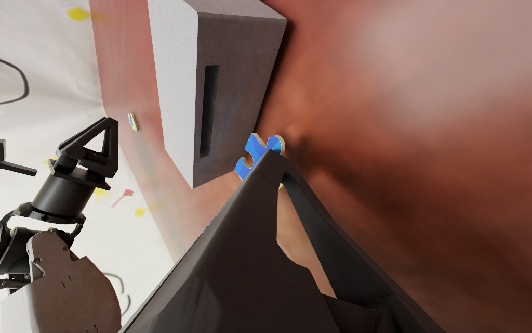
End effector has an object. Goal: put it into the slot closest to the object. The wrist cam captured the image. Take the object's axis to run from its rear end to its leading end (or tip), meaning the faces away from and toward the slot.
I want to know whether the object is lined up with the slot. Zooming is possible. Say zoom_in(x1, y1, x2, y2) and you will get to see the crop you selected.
zoom_in(110, 0, 280, 170)
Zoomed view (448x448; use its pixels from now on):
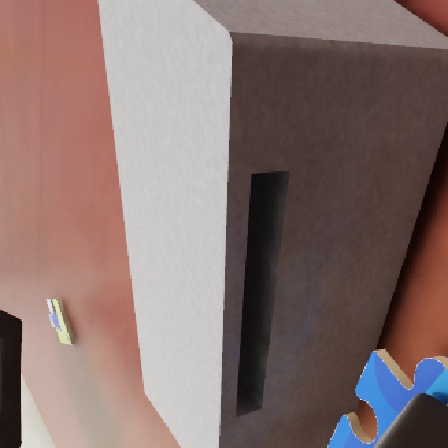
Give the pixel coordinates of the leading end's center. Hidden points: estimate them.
[353, 400]
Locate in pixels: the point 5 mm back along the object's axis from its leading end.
[366, 418]
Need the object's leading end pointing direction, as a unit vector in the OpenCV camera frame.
[-0.58, -0.74, 0.35]
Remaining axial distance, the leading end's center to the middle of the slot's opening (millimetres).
14.2 mm
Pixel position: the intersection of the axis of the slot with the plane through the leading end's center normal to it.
[301, 369]
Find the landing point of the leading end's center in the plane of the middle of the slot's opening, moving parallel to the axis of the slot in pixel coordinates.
[314, 356]
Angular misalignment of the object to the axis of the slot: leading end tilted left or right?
right
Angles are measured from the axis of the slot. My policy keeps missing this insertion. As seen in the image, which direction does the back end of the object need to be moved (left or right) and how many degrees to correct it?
Right, 3 degrees
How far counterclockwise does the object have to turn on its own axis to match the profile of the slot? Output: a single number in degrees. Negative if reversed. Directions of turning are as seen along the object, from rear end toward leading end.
7
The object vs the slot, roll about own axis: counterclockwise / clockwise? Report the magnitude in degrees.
clockwise, 7°
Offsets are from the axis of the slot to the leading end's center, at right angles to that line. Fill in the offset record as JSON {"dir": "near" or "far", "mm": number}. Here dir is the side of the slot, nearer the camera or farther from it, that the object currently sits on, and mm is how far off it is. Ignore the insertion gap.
{"dir": "far", "mm": 21.1}
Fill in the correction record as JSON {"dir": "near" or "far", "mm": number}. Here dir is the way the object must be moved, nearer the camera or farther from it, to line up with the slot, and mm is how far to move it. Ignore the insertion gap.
{"dir": "near", "mm": 21.1}
